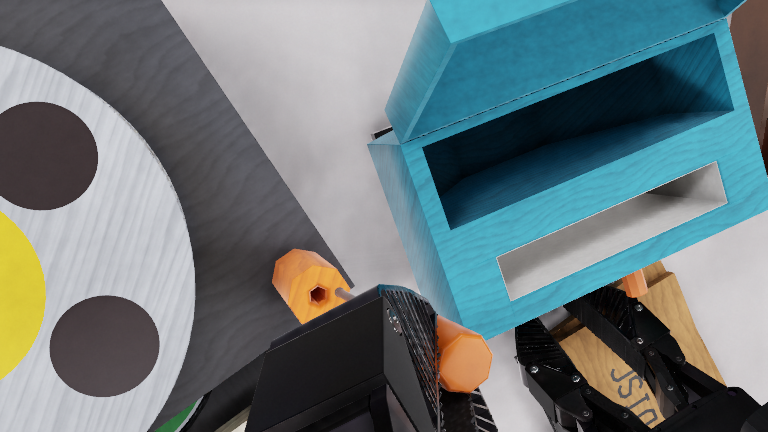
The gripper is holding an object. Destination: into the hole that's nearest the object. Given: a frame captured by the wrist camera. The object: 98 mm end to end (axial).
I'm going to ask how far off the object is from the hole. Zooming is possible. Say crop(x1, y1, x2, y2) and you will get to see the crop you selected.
crop(270, 240, 370, 340)
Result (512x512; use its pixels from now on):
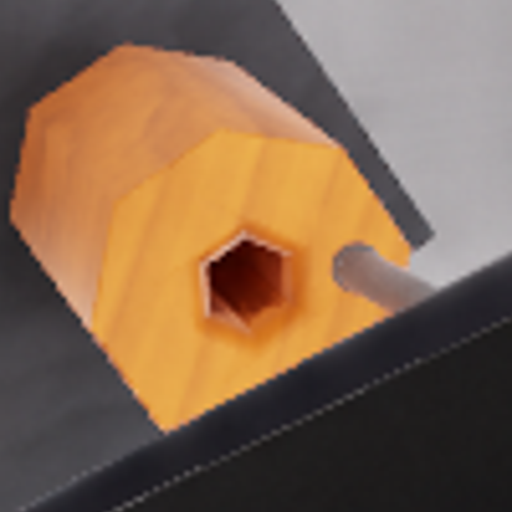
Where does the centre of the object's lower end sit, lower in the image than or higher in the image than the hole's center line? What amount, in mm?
Higher, 3.9 mm
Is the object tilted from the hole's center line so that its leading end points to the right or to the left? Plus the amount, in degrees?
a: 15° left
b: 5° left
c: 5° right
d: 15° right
b
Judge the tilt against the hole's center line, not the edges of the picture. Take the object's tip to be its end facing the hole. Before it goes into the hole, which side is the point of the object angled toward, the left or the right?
It's angled toward the left.
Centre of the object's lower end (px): [348, 263]
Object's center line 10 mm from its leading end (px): [394, 289]
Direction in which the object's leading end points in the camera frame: [-0.36, -0.08, 0.93]
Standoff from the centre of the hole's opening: 12.1 mm
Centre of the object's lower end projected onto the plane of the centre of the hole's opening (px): [312, 231]
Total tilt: 6°
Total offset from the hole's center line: 5.9 mm
